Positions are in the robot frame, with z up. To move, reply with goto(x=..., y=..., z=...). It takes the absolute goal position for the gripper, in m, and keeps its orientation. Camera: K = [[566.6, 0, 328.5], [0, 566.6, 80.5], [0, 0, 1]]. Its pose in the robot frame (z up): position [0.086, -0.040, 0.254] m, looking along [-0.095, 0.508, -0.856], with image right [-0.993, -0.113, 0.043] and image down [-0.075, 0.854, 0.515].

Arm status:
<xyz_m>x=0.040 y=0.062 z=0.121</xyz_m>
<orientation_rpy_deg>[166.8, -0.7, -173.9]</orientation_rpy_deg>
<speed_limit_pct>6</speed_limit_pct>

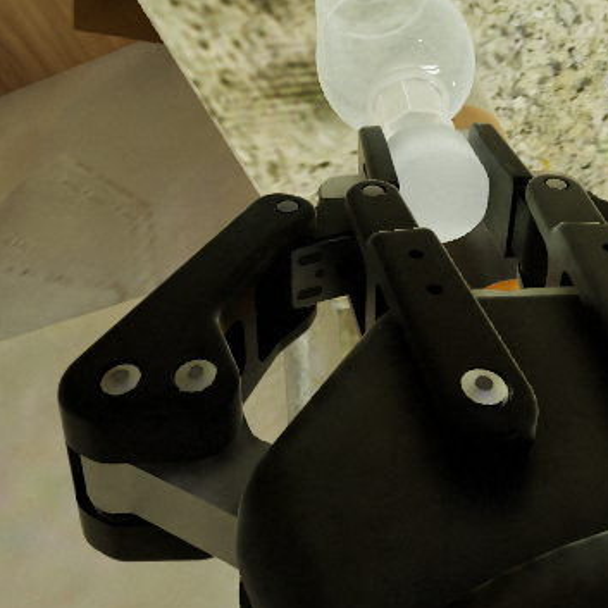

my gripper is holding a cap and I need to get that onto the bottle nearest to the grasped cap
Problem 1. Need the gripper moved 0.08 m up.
goto(x=0.040, y=0.062, z=0.201)
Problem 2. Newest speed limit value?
6%
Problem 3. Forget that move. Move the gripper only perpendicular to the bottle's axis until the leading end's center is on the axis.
goto(x=0.041, y=0.060, z=0.121)
